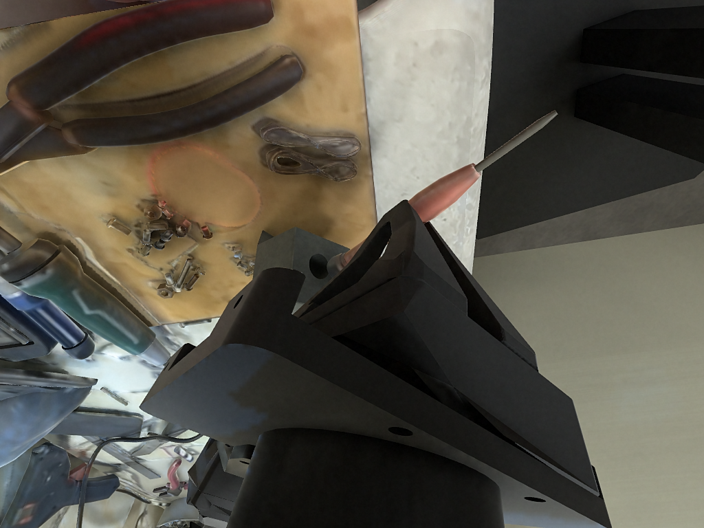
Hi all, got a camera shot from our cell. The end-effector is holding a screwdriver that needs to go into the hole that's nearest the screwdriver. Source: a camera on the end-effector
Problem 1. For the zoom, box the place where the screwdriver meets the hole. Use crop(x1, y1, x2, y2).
crop(280, 230, 380, 330)
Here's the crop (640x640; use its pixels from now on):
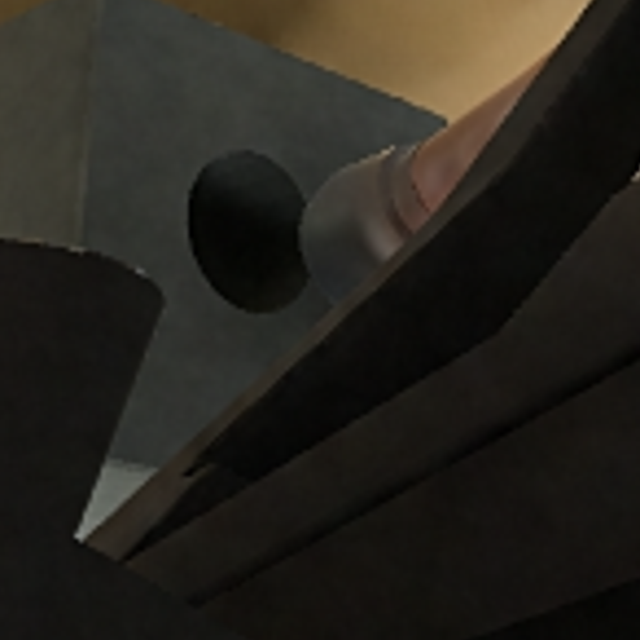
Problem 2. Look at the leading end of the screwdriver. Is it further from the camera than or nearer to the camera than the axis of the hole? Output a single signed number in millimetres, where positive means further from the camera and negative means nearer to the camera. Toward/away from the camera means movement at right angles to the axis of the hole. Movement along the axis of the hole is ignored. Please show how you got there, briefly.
Leading end at (347, 263), hole at (252, 231)
Gap along the axis ≈ 3.7 mm
Pushed straight in, it lands at (320, 271)
Its miss has a component of 53.3 px further from the camera
Scale that way ≈ 8.29 px/mm
Offset = 53.3 / 8.29 = 6.4 mm
Answer: 6.4
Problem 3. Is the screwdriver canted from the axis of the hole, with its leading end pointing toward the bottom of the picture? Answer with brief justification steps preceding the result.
Leading end at (347, 263)
10 mm back along its center line: (414, 214)
If it were straight, that would be at (427, 240)
The difference has a component of 28.4 px toward the top of the picture
At about 11.81 px/mm, that's 28.4 / 11.81 = 2.4 mm
Its back end leans asin(2.4 / 10) = 14° that way, so its leading end points toward the bottom of the picture
Answer: Yes
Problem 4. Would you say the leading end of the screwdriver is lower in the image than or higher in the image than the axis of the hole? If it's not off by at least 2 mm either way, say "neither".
Lower
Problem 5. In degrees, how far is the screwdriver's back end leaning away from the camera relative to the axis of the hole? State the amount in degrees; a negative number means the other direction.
-1
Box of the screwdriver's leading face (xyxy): [292, 202, 401, 325]
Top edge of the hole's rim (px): (228, 150)
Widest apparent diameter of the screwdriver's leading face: 135 px
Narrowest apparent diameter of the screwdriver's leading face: 95 px
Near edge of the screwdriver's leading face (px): (299, 278)
